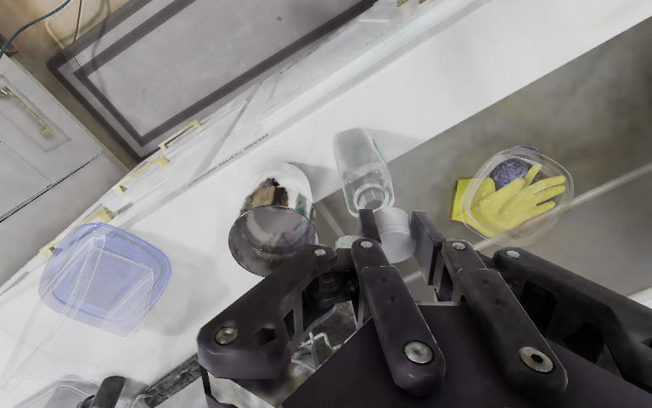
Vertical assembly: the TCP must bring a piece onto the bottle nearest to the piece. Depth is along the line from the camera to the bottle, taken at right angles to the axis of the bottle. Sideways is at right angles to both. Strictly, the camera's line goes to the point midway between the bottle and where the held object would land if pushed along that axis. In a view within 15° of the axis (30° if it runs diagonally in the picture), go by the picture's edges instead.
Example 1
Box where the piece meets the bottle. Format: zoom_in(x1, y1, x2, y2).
zoom_in(290, 110, 430, 250)
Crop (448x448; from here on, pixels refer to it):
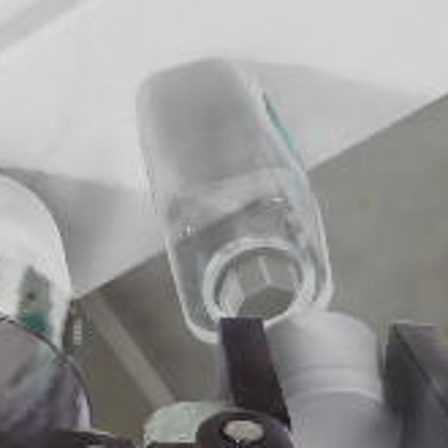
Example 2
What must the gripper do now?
Swing the piece's tail end 8° right and 7° toward the camera, pivoting on its leading end. Shift the piece 0.0042 m left and 0.0104 m away from the camera. Then push it straight on.
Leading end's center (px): (312, 361)
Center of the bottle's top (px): (270, 319)
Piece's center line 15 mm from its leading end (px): (325, 426)
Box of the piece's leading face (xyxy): [244, 309, 381, 409]
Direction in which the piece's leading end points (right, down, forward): [0.02, -0.63, 0.77]
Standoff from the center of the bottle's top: 0.0327 m
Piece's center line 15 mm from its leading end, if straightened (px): (334, 414)
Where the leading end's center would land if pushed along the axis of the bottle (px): (274, 270)
